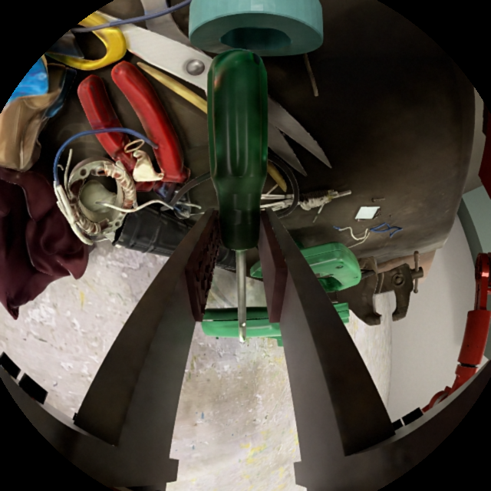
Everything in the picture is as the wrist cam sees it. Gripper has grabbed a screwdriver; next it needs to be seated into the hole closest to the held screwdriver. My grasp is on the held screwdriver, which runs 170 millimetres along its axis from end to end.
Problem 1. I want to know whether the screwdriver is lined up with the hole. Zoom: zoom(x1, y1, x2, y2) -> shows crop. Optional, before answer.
zoom(100, 0, 400, 300)
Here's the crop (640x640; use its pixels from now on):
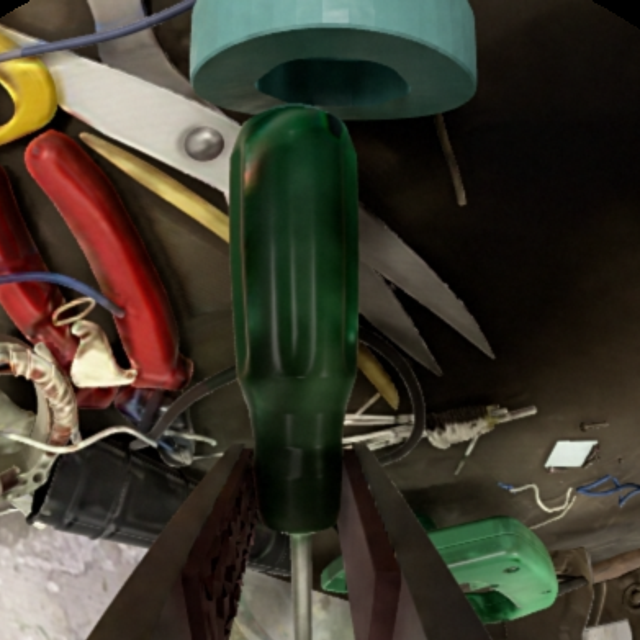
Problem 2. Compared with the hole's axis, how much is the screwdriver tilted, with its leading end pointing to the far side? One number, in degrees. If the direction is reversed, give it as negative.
17
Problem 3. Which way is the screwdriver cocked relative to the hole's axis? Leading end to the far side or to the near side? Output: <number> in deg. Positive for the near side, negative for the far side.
-17
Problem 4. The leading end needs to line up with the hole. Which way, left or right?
Right
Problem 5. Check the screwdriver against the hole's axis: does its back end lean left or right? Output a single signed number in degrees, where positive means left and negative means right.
-1
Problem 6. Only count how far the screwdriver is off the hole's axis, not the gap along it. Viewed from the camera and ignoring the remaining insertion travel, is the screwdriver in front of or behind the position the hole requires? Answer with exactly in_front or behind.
behind
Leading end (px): x=293, y=117
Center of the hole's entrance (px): x=333, y=85
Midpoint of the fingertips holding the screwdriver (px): x=298, y=485
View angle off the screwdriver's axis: 55°
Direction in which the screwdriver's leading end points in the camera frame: [-0.01, -0.93, -0.38]
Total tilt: 17°
